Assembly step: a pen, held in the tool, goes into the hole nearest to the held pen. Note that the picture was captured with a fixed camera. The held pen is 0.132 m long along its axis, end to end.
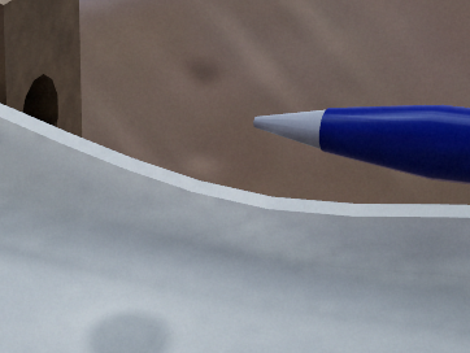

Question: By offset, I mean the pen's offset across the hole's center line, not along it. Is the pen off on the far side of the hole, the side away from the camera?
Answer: Yes
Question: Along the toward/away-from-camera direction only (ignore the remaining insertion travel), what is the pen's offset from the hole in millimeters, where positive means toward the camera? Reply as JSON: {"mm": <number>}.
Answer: {"mm": -2}
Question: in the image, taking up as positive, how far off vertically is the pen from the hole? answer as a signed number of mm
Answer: +2 mm
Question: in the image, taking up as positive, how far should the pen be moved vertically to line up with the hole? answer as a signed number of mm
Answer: -2 mm
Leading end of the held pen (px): (255, 122)
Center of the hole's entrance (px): (39, 119)
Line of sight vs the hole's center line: 66°
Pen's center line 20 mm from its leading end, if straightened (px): (435, 143)
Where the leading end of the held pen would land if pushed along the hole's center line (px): (49, 98)
